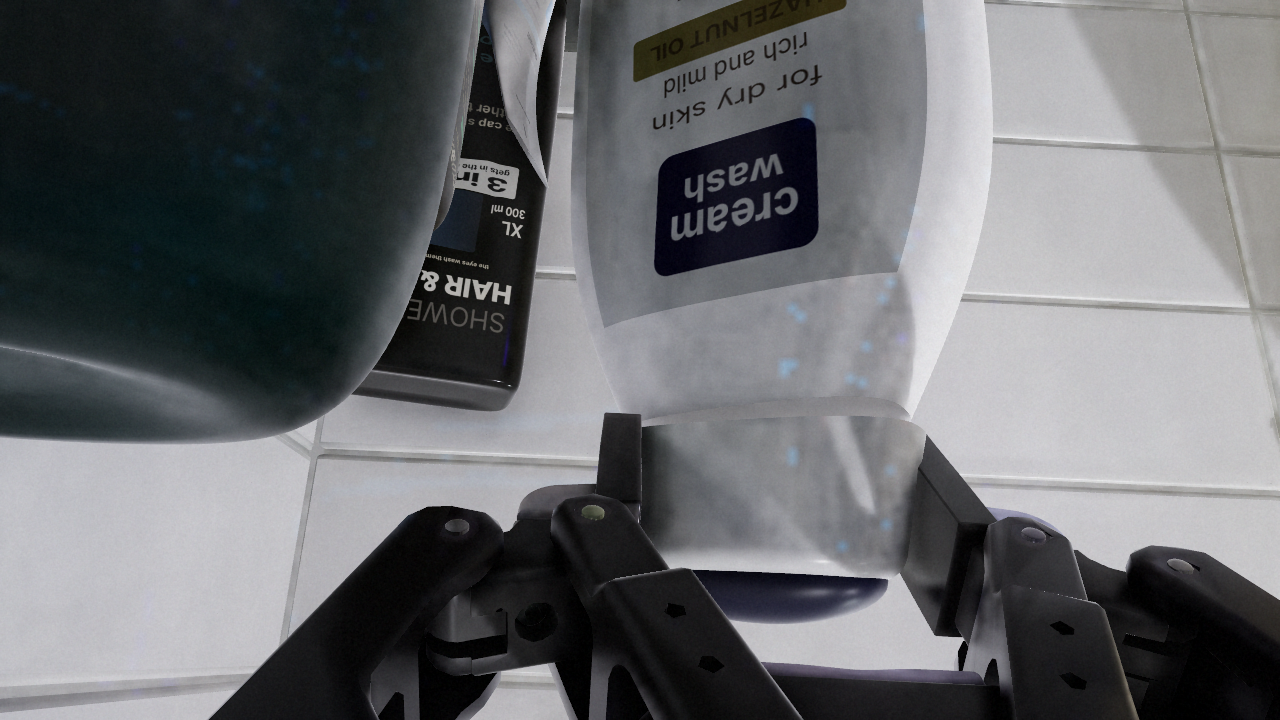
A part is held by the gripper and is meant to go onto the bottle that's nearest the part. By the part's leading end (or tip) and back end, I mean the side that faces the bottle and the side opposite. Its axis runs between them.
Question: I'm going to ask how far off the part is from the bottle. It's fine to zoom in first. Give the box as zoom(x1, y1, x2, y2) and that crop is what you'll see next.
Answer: zoom(400, 80, 1040, 720)
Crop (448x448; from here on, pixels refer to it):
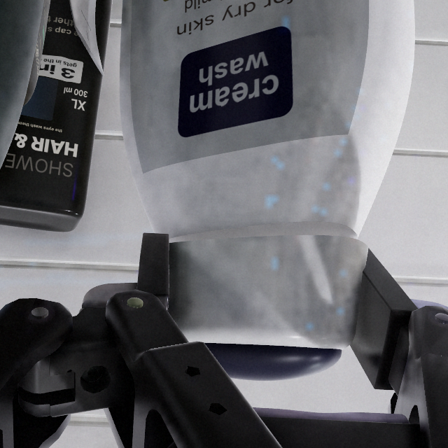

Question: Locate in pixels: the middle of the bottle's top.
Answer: (254, 242)

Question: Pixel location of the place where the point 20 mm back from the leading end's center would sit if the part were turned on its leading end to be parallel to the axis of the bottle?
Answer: (255, 322)

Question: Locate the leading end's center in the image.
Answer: (254, 248)

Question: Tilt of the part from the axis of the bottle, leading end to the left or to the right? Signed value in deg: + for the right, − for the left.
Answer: 1.4

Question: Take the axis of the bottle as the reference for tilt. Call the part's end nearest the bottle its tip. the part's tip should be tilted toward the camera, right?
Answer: no

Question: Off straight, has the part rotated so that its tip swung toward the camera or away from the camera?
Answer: Toward the camera

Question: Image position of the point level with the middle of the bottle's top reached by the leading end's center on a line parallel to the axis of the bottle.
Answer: (254, 228)

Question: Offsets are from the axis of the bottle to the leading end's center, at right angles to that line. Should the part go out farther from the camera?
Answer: Yes

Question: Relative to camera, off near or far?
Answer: Near

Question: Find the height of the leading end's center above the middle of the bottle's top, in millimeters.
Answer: 5.9

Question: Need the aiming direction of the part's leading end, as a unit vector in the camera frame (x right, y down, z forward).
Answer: [0.05, -0.97, 0.26]

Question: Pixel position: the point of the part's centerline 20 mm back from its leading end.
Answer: (253, 322)

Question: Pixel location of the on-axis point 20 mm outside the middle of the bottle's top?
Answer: (254, 308)

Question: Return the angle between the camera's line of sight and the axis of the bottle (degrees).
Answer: 74.8
